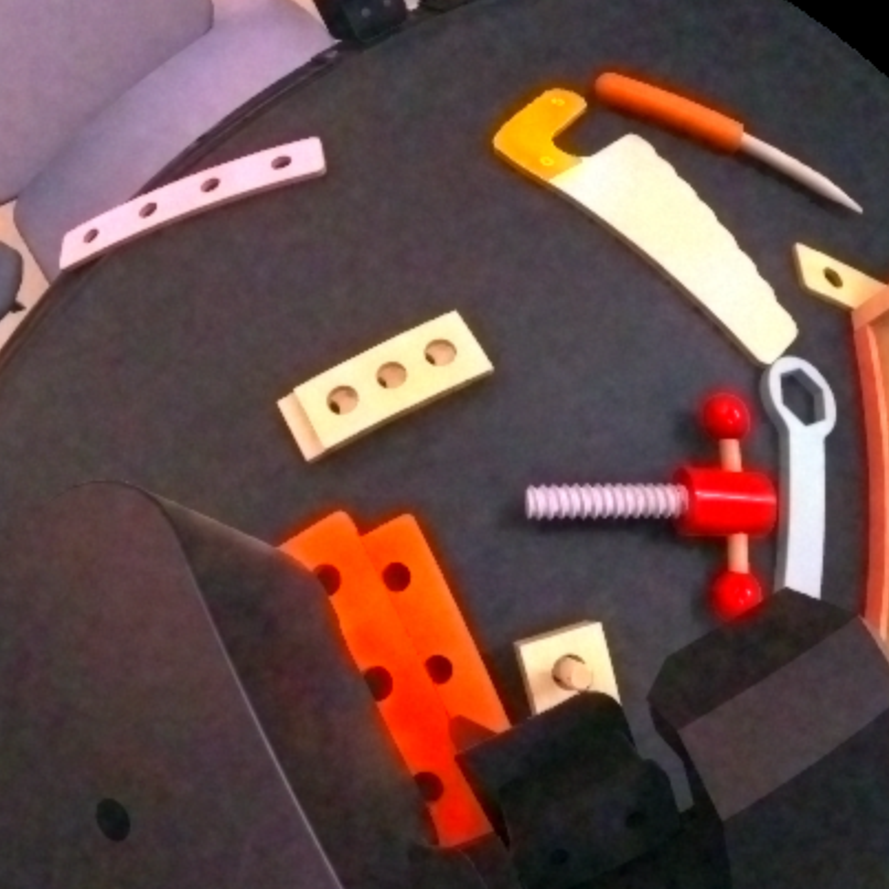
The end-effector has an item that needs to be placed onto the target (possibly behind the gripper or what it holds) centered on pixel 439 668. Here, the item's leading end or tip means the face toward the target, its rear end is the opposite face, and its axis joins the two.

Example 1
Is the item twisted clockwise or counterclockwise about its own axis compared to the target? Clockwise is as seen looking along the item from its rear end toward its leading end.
Counterclockwise

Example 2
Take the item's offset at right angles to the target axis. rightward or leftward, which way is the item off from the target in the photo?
leftward

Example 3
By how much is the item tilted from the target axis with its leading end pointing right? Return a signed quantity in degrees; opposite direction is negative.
4

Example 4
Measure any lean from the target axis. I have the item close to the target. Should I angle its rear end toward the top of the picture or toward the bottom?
Bottom

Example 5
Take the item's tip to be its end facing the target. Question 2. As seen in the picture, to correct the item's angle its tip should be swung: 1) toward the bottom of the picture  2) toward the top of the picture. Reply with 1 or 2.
2

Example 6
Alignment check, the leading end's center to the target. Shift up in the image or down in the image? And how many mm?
Up, 3.0 mm

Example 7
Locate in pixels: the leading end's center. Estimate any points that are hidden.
(381, 685)

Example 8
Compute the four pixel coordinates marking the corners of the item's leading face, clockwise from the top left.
(270, 558), (348, 512), (499, 821), (412, 857)

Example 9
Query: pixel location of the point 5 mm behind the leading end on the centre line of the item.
(377, 685)

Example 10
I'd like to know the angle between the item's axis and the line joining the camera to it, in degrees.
13 degrees

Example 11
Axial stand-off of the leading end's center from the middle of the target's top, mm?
Can't tell exactly when looking along the axis: about 20 to 41 mm. A look from the side would help.

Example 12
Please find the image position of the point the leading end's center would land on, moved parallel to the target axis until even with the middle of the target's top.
(390, 675)

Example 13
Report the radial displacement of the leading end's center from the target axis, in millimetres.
17.7 mm
